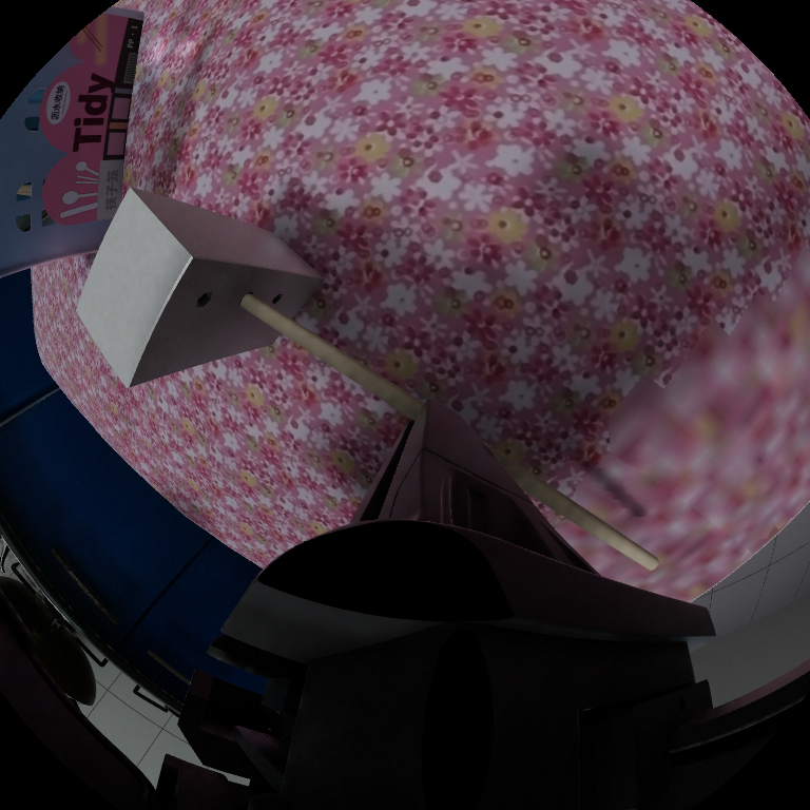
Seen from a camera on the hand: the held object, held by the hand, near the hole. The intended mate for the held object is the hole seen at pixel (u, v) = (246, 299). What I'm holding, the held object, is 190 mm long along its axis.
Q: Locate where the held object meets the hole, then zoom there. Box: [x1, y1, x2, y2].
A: [200, 230, 350, 380]
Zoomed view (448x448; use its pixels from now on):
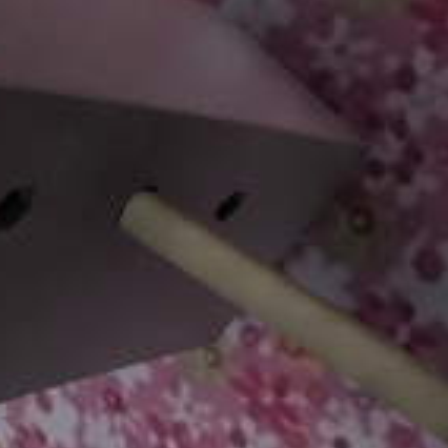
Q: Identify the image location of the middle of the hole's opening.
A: [137, 206]
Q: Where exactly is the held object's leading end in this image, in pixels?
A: [133, 207]
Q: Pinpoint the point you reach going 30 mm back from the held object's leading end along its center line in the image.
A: [391, 374]
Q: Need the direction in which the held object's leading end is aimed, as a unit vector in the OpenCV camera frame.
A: [-0.83, -0.54, -0.16]
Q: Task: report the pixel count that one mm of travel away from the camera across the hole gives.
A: 4.0
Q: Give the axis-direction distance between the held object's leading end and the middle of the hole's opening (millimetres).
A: 3.2 mm
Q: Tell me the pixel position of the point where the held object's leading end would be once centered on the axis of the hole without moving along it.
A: [157, 226]
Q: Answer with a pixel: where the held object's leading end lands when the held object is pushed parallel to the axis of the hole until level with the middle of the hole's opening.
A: [112, 186]
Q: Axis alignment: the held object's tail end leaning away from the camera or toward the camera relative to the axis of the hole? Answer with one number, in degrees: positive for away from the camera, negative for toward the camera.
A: 1
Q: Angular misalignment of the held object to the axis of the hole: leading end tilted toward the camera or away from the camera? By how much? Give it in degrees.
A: Toward, 1°
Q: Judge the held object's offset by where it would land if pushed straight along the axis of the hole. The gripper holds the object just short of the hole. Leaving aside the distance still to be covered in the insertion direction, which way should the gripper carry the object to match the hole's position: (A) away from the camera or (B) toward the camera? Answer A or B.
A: A
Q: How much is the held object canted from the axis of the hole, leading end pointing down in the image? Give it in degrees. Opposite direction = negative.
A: 11
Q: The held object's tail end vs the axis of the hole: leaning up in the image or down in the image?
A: Up
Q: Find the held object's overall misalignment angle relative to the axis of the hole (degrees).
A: 11°
